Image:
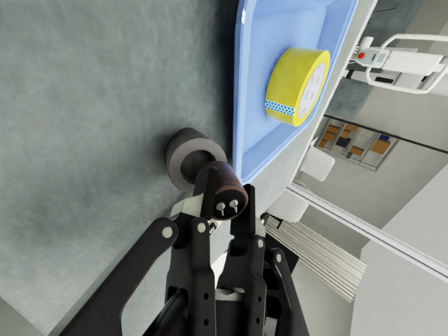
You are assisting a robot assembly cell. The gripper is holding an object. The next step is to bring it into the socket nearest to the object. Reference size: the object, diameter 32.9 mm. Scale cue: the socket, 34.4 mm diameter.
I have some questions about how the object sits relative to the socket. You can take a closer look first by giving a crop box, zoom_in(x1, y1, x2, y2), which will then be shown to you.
zoom_in(150, 110, 270, 230)
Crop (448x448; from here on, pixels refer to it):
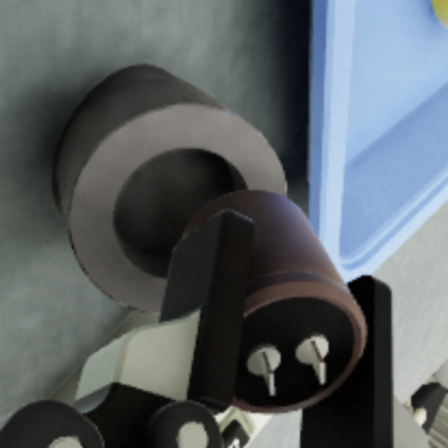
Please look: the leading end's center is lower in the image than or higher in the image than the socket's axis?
Lower
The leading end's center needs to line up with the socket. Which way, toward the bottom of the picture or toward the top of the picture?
Up
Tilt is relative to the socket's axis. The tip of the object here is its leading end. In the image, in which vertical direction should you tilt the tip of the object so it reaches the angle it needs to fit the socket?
Down
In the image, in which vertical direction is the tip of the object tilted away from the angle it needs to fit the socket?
Up
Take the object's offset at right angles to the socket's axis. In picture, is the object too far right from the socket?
Yes
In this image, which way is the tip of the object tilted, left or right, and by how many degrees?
Right, 7 degrees
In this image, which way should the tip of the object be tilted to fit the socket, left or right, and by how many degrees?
Left, 7 degrees
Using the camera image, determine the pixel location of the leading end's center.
(245, 247)
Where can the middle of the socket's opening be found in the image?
(184, 216)
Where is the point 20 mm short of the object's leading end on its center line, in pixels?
(265, 297)
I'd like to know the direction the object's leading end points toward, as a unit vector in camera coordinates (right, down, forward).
[-0.25, -0.49, 0.83]
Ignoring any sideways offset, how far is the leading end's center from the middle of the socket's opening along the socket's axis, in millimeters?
10.0 mm
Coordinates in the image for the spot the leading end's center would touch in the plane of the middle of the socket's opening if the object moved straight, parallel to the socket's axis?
(232, 232)
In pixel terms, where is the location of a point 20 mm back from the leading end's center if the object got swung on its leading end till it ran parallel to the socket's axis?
(275, 285)
